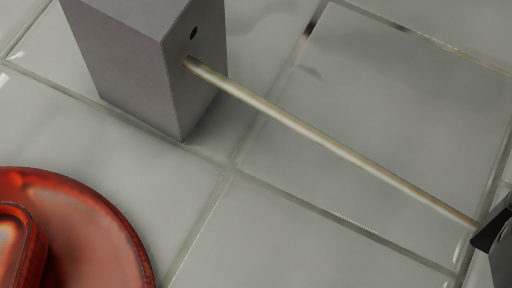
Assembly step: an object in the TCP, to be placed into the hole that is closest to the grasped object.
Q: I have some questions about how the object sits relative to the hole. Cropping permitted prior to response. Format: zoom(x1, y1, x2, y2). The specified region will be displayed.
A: zoom(120, 0, 240, 120)
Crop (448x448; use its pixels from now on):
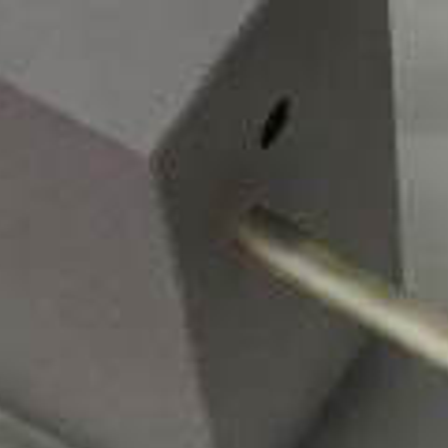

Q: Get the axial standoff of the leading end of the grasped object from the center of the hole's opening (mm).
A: 2.7

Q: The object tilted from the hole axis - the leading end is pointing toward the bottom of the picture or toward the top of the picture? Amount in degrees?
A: 2° up

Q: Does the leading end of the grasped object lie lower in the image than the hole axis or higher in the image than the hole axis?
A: lower

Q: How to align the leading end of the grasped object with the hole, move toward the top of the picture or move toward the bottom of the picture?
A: up

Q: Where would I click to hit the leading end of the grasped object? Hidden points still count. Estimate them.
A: x=245, y=226

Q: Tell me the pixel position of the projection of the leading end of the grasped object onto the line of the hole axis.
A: x=299, y=137

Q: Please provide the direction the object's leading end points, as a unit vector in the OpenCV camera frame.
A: [-0.86, -0.50, 0.11]

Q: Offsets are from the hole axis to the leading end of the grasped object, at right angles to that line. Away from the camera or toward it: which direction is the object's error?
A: Toward the camera.

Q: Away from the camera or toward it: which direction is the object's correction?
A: Away from the camera.

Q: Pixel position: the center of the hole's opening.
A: x=274, y=124
